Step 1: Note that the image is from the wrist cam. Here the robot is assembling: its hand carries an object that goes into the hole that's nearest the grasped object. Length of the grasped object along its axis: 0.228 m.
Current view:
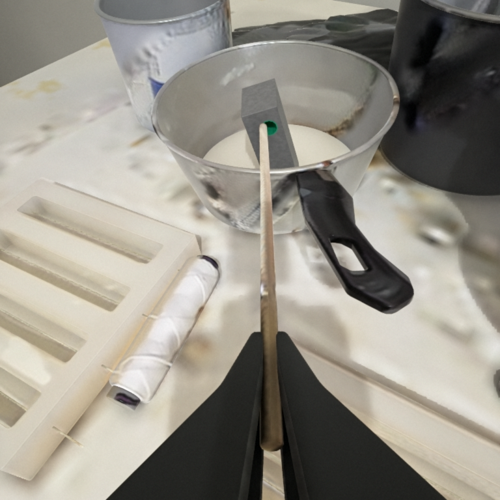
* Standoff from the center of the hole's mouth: 4.4 mm
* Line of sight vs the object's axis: 17°
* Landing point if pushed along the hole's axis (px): (263, 123)
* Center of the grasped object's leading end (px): (263, 126)
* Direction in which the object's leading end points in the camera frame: [0.02, -0.57, 0.82]
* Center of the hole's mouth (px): (269, 128)
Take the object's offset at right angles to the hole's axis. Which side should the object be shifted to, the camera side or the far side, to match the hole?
The far side, 4.1 mm.
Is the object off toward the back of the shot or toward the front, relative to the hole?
Toward the front
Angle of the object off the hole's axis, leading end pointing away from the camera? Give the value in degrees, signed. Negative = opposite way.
15
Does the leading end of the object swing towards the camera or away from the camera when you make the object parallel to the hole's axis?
Towards
